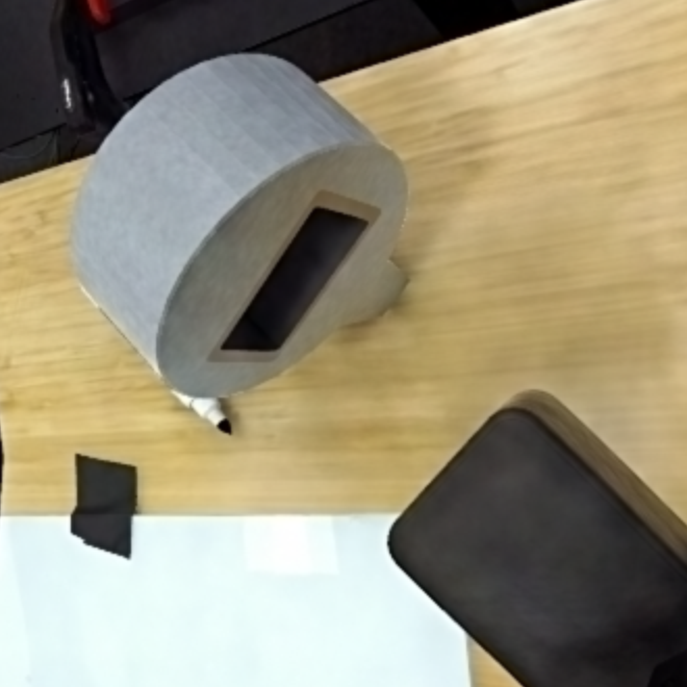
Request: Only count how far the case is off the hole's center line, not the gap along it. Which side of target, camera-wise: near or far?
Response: Near.

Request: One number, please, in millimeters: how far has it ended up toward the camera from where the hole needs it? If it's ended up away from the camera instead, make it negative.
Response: +33.4 mm

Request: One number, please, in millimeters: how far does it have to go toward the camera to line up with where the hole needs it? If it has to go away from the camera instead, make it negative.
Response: -33.4 mm

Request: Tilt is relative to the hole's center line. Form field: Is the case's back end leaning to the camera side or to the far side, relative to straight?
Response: The back end leans 4° to the far side.

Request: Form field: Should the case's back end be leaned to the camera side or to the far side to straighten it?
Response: The back end should be leaned 4° to the camera side.

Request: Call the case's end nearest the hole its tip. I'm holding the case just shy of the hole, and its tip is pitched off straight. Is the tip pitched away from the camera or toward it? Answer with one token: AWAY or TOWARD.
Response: TOWARD

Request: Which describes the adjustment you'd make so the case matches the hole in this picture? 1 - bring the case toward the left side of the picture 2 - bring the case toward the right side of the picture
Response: 2

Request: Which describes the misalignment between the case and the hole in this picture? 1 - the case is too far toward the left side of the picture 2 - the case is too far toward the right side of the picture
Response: 1

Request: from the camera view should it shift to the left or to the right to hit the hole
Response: to the right
